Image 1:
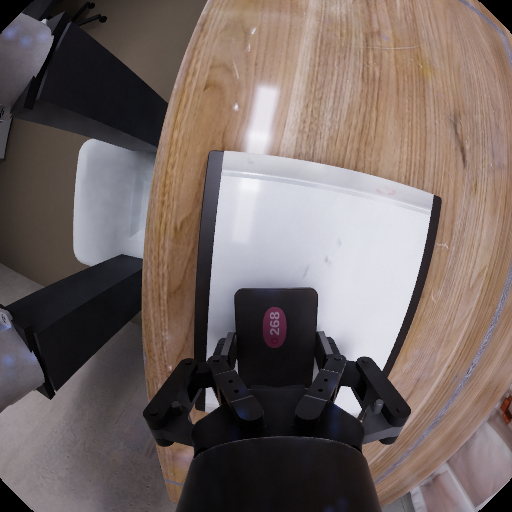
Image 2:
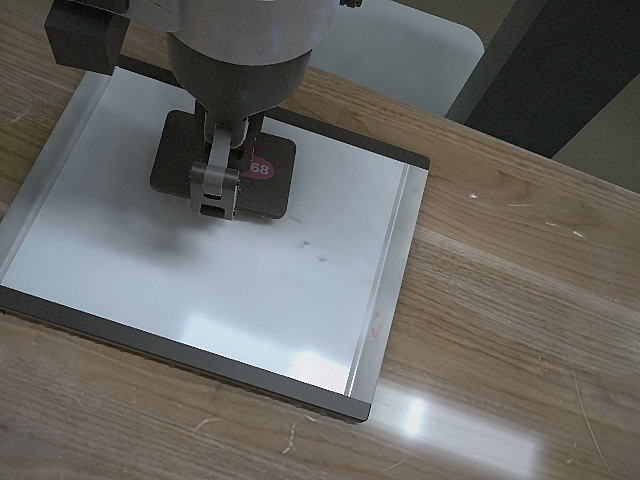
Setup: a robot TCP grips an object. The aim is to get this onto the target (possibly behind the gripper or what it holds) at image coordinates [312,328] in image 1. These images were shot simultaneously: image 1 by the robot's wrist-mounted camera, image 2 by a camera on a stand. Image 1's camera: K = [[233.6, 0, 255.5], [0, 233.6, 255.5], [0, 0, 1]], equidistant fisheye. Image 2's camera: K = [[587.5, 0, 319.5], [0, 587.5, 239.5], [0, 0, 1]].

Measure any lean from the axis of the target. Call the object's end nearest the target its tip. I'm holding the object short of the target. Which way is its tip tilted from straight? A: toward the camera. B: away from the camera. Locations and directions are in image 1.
B
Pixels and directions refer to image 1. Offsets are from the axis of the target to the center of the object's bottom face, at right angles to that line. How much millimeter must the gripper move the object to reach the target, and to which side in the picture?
34.0 mm to the right
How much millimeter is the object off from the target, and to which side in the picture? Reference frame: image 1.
34.0 mm to the left
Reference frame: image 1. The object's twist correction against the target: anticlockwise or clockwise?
The twist correction is clockwise.
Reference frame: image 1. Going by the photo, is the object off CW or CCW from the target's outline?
It's off 9.0° CCW.
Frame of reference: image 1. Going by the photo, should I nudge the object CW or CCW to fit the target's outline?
Nudge it 9.0° CW.
